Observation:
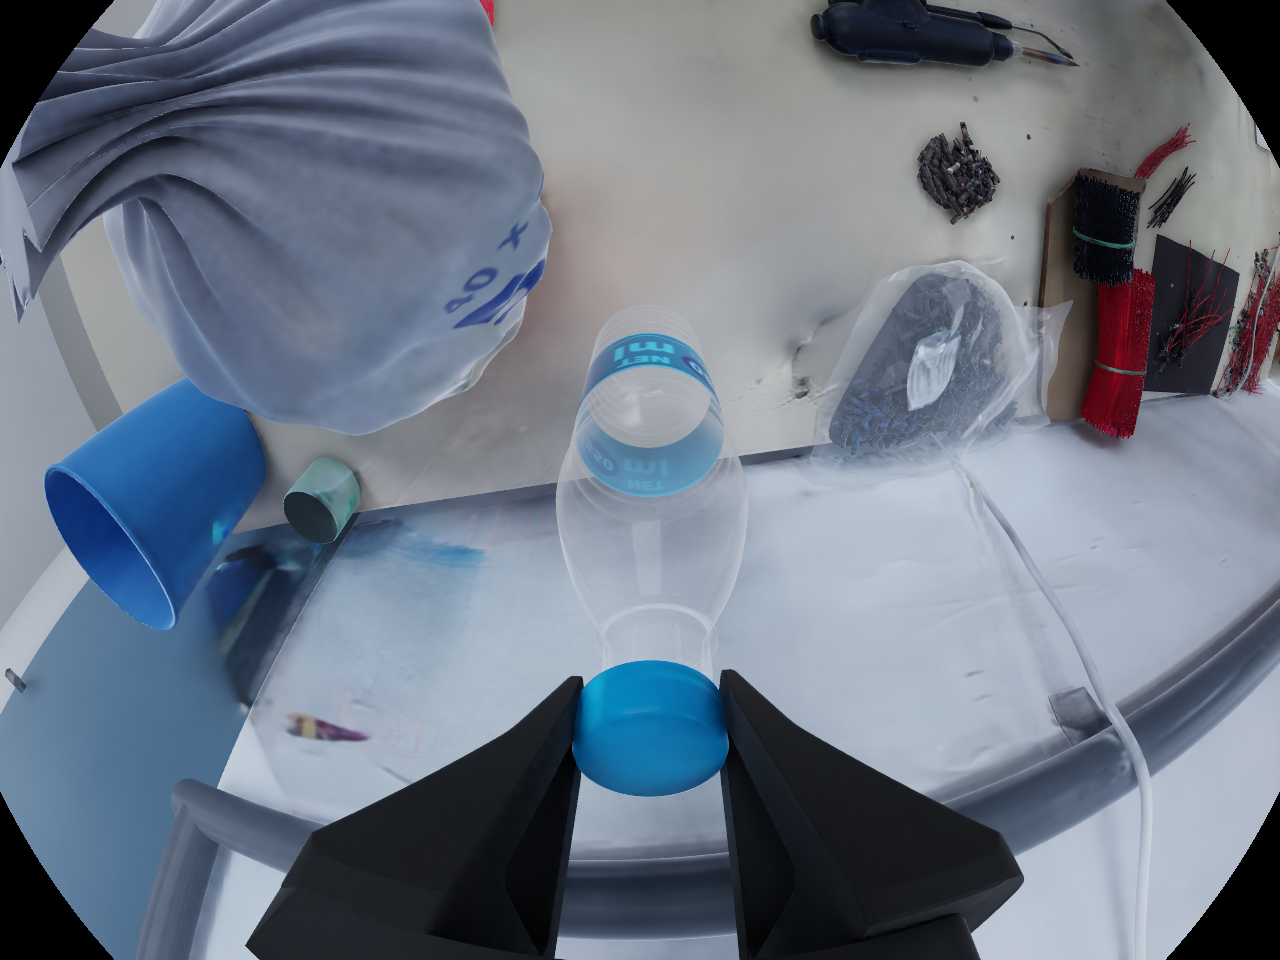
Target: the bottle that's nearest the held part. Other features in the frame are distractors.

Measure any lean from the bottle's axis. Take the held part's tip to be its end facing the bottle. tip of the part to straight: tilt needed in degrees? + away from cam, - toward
-14°

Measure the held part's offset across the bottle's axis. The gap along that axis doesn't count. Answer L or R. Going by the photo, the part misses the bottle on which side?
L

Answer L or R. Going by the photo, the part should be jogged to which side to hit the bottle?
R
